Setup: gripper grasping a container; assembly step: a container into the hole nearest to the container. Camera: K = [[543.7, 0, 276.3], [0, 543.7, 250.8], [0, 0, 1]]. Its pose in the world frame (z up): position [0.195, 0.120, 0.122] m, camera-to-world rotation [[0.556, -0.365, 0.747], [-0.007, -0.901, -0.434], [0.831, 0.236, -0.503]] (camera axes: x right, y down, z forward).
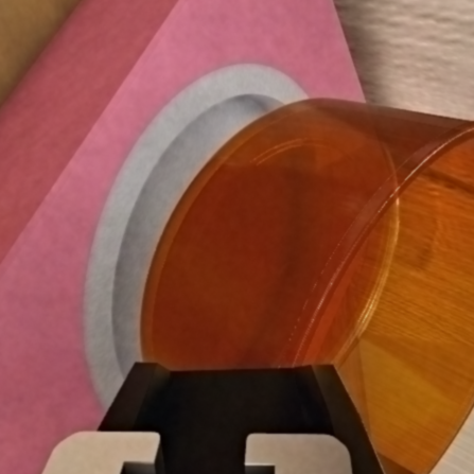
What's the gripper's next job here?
Tilt the container's back end 8° toward the top of the picture and 9° to the far side, pivoting on its leading end. Shift the container 0.0066 m to the far side. Then push it straight in.
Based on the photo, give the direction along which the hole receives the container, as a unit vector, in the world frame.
[0.00, 0.00, -1.00]
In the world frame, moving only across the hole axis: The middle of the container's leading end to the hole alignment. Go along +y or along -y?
-y
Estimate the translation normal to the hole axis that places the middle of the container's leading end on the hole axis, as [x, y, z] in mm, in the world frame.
[5.1, -4.3, 0.0]
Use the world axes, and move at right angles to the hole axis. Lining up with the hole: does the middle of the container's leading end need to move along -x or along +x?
+x
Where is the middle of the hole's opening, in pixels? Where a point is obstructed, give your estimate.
(242, 264)
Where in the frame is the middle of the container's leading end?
(286, 274)
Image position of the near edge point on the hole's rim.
(125, 229)
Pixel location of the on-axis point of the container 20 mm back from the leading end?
(354, 310)
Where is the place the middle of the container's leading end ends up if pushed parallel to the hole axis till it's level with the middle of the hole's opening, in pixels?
(229, 257)
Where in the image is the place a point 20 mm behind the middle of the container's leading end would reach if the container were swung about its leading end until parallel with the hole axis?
(365, 298)
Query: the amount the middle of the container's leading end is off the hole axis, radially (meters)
0.0067
